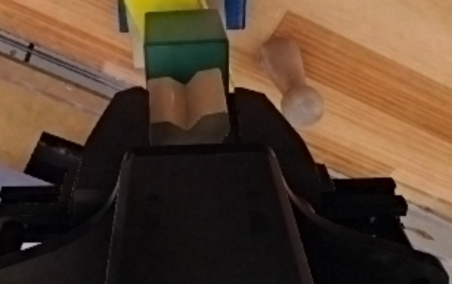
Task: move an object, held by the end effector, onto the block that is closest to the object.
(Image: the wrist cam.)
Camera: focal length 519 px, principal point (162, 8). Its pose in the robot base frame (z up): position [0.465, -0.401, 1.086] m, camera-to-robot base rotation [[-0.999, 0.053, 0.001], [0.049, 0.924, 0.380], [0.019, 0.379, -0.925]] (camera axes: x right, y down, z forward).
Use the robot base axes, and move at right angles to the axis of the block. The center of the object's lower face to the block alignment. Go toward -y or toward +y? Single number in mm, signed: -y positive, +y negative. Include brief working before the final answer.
Move to the right ≈ 0.4 mm, along [-1.00, -0.08, 0.00]
Move away from the viewer ≈ -5.0 mm, along [-0.08, 1.00, 0.00]
y: 0.4 × -0.08 + -5.0 × 1.0 = -5.0 mm
So: +5.0
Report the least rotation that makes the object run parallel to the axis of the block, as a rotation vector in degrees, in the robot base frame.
[1, -2, 0]
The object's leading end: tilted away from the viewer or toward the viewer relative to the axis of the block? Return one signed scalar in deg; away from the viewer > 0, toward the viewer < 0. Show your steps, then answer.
If it were straight, the object would be seen about 33° from end-on
It's seen about 34° from end-on
Its rear end leans 34 - 33 = 1° away from the viewer, so its leading end points toward the viewer
So: -1
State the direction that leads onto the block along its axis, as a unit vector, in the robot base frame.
[0.00, 0.00, -1.00]
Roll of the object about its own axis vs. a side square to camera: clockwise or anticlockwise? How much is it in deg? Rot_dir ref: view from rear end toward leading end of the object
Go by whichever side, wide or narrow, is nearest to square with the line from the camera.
Anticlockwise, 7 degrees
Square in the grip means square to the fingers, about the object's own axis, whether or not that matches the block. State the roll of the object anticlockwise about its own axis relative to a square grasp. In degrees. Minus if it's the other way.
+9
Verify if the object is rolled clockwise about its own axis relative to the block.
No
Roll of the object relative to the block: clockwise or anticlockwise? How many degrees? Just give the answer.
Anticlockwise, 8 degrees
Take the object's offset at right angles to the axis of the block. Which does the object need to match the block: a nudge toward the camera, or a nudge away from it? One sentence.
It needs a nudge toward the camera.
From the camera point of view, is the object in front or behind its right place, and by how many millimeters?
Behind, 5.0 mm
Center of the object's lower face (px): (189, 104)
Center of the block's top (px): (187, 79)
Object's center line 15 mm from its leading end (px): (191, 131)
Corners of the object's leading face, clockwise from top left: (146, 79), (219, 67), (230, 128), (161, 138)
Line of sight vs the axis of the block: 30 degrees
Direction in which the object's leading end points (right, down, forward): [0.01, -0.40, 0.92]
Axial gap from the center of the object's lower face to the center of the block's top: 8.1 mm
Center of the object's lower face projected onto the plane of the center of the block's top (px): (188, 91)
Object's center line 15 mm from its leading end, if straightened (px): (192, 130)
